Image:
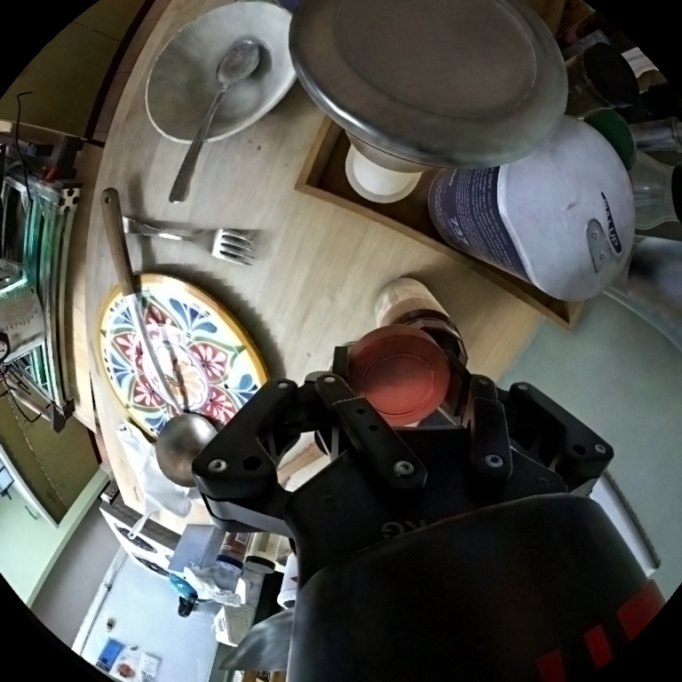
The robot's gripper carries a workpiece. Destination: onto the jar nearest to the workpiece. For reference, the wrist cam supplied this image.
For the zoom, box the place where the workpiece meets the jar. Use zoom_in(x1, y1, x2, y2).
zoom_in(220, 230, 480, 490)
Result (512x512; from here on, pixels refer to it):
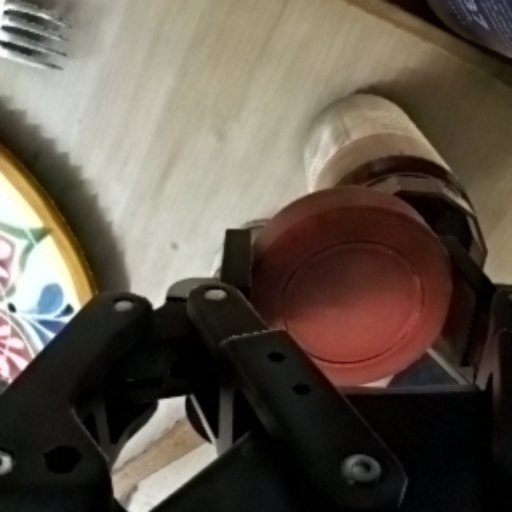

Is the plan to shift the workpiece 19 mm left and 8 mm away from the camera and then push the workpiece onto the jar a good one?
No. That move goes the wrong way. Tilt the workpiece's rear end 4 degrees left, pivoting on its leading end. Move the workpiece 19 mm right and 8 mm away from the camera. Then slide it straight on.

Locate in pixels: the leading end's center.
(343, 278)

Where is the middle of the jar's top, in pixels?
(409, 266)

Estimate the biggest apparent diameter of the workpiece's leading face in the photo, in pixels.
197 px

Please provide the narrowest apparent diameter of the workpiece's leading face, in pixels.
168 px

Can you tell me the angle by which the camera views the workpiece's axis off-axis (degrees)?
32 degrees

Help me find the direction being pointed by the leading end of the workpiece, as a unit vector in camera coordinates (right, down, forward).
[0.00, -0.40, 0.91]

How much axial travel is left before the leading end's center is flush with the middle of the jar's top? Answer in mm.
9 mm

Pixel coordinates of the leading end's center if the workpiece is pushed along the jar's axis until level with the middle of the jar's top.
(340, 262)

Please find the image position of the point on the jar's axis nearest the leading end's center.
(415, 282)

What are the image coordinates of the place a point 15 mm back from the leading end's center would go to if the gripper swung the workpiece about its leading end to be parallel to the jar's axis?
(348, 309)
